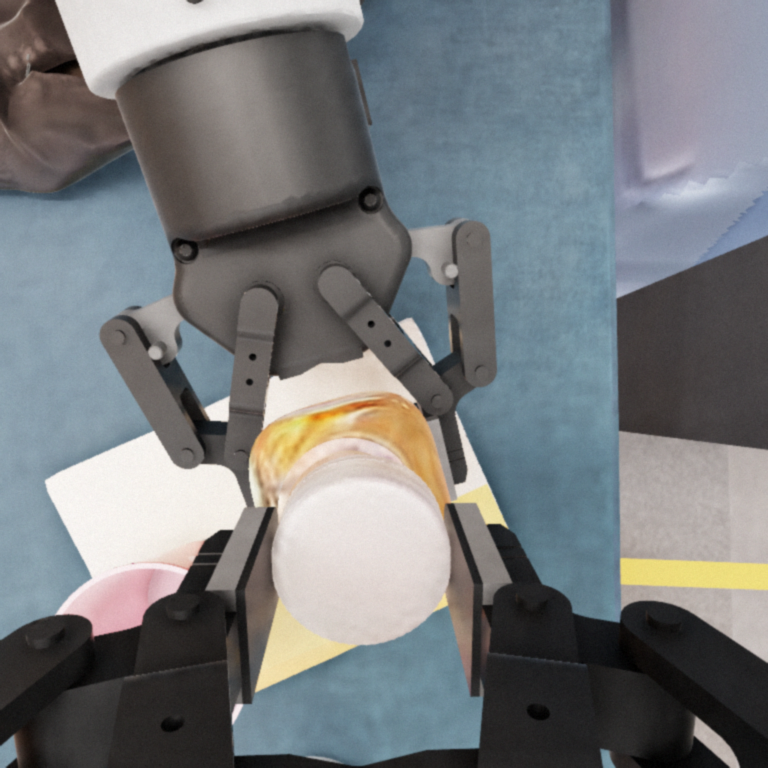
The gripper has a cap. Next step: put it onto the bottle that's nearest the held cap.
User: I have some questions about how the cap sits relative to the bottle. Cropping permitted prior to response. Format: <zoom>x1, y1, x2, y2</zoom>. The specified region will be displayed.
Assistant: <zoom>290, 380, 610, 700</zoom>
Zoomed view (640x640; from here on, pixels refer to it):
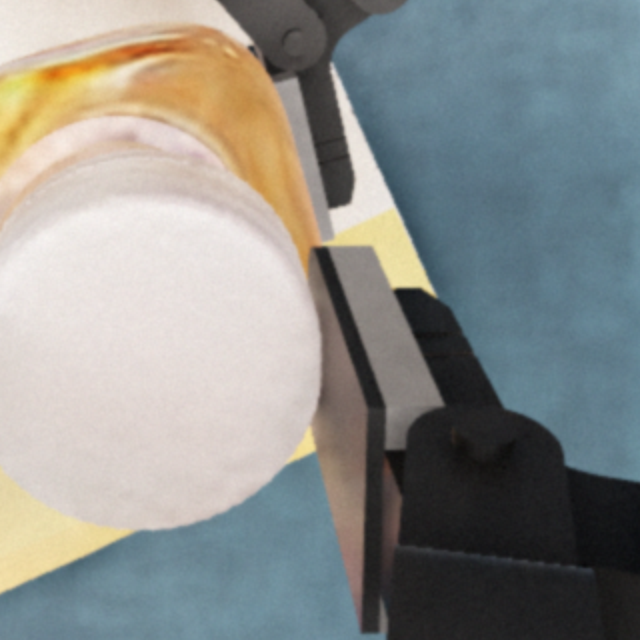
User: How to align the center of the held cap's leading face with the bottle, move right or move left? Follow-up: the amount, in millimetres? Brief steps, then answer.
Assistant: Leading end at [143, 303], bottle at [115, 273]
Gap along the axis ≈ 10.1 mm
Pushed straight on, it lands at [145, 287]
Its miss has a component of 29.9 px right
Scale that way ≈ 7.88 px/mm
Offset = 29.9 / 7.88 = 3.8 mm
Answer: left, 3.8 mm
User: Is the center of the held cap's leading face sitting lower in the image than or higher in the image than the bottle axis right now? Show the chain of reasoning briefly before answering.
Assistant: Leading end at [143, 303], bottle at [115, 273]
Gap along the axis ≈ 10.1 mm
Pushed straight on, it lands at [145, 287]
Its miss has a component of 13.2 px toward the bottom of the picture
Scale that way ≈ 7.92 px/mm
Offset = 13.2 / 7.92 = 1.7 mm
Answer: lower
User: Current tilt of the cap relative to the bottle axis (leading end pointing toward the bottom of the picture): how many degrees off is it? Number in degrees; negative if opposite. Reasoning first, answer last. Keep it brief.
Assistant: Leading end at [143, 303]
10 mm back along its center line: [143, 342]
If it were straight, that would be at [142, 322]
The difference has a component of 20.1 px toward the bottom of the picture
At about 9.06 px/mm, that's 20.1 / 9.06 = 2.2 mm
Its rear end leans asin(2.2 / 10) = 13° that way, so its leading end points toward the top of the picture
Answer: -13
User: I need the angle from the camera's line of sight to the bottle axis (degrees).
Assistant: 11 degrees
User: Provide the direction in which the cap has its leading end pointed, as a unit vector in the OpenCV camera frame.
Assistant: [-0.03, -0.20, 0.98]
